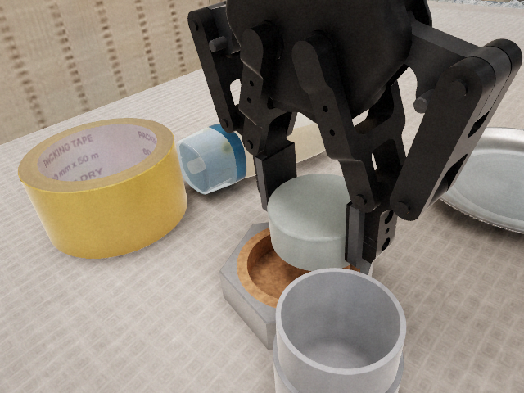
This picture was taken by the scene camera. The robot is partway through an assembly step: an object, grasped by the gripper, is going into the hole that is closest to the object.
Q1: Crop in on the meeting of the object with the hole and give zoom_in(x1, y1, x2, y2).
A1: zoom_in(190, 150, 410, 370)
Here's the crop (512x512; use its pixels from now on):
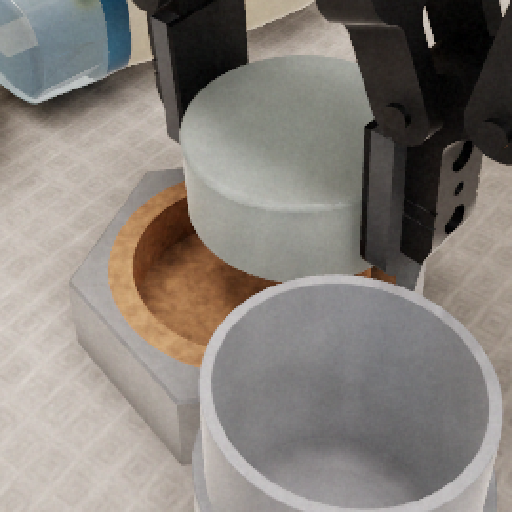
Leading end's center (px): (301, 197)
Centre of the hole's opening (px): (250, 259)
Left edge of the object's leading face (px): (188, 198)
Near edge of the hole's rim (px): (246, 353)
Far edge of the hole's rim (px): (253, 183)
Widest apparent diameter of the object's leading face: 229 px
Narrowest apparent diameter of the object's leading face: 158 px
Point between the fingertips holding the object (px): (300, 169)
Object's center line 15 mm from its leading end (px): (299, 147)
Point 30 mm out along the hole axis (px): (248, 155)
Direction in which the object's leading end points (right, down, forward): [0.11, 0.78, 0.62]
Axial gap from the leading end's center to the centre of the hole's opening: 8.3 mm
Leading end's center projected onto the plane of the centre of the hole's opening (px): (300, 224)
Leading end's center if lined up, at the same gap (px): (249, 232)

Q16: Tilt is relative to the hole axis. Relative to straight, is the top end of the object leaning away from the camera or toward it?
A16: It leans 3 degrees toward the camera.

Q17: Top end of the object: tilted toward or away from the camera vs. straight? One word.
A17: toward

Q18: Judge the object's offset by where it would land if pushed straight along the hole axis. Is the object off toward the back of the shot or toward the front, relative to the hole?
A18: Toward the back

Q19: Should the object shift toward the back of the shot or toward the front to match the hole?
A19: Toward the front

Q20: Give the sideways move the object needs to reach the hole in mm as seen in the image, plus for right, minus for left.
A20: -11.3 mm

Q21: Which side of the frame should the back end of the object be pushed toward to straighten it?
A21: Right
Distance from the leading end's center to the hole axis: 16.5 mm
